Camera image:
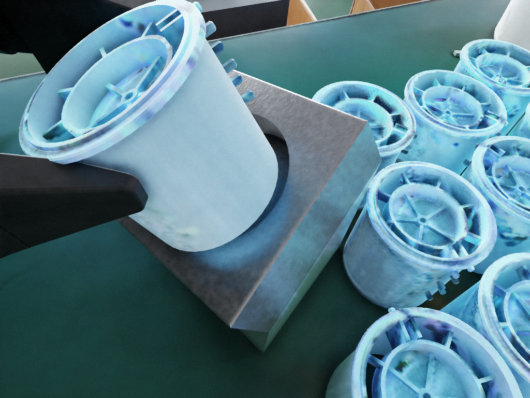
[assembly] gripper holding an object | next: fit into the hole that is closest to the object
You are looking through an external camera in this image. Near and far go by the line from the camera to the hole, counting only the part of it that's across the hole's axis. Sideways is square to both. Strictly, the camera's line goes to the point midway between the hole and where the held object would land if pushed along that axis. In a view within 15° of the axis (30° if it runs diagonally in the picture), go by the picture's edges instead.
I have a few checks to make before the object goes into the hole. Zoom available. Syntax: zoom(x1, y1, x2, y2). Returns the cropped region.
zoom(80, 40, 410, 370)
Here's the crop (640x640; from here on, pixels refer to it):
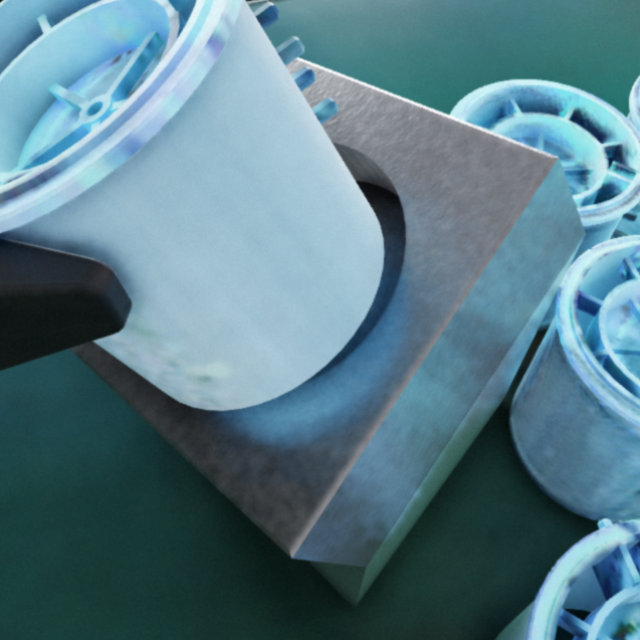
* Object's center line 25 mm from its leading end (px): (179, 200)
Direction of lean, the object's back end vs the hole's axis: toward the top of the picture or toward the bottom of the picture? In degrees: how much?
Up, 9°
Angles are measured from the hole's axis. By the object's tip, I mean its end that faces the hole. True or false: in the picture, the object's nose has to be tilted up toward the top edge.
True
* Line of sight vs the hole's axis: 40°
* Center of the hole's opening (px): (278, 259)
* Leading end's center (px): (257, 285)
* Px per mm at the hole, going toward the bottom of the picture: 5.1
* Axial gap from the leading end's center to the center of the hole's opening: 6 mm
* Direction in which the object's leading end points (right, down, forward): [0.39, 0.52, 0.76]
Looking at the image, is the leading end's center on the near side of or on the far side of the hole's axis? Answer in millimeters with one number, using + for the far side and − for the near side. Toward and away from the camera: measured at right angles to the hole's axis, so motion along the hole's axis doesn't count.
-5
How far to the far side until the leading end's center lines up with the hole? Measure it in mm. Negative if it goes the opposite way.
5
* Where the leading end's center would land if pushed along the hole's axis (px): (274, 297)
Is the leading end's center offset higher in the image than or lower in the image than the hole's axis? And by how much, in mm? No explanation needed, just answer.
Lower, 6 mm
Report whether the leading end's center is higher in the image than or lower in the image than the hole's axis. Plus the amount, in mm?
Lower, 6 mm
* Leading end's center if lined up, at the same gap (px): (262, 246)
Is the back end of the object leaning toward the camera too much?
No
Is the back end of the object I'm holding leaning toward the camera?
No.
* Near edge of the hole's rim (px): (373, 328)
